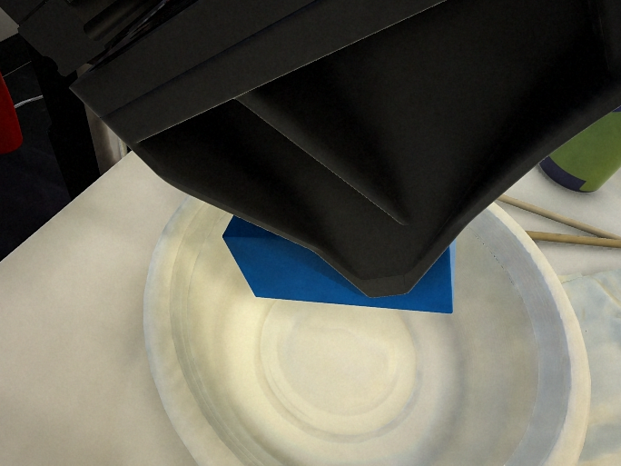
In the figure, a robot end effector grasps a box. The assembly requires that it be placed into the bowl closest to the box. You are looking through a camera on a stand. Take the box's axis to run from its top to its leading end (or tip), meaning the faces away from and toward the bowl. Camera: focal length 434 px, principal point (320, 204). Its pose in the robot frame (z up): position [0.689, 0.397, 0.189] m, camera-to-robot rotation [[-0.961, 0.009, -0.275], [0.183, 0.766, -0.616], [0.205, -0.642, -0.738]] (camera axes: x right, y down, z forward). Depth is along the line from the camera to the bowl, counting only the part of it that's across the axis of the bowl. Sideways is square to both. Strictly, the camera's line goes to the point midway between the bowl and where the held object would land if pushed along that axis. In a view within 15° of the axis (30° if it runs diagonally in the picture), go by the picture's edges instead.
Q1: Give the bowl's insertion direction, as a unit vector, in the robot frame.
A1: [0.00, 0.00, -1.00]
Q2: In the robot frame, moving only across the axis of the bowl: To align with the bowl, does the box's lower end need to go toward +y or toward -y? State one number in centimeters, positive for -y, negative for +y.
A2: 0.1
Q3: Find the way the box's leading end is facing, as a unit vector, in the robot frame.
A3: [-0.39, 0.19, -0.90]
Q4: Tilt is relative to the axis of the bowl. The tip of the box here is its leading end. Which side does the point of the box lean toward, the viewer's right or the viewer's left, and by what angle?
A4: The viewer's right, 25°
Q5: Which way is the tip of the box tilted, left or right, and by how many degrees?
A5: Right, 25 degrees
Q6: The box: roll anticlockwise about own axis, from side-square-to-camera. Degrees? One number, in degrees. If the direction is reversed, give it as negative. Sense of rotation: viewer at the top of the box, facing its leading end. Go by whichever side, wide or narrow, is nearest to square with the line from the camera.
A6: -23
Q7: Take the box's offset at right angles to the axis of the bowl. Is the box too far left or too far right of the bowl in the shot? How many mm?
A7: Left, 10 mm
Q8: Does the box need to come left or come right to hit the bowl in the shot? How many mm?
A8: Right, 10 mm
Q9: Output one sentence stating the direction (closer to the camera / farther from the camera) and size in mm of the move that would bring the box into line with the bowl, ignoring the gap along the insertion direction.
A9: Move it 9 mm farther from the camera.
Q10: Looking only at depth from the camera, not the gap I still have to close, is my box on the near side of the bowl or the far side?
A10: It's on the near side.
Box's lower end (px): (355, 266)
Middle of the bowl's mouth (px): (378, 286)
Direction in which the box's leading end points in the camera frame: [0.23, 0.72, 0.65]
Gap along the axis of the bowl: 1.6 cm
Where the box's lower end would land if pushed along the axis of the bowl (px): (343, 291)
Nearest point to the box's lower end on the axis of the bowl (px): (393, 262)
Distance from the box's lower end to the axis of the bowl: 1.3 cm
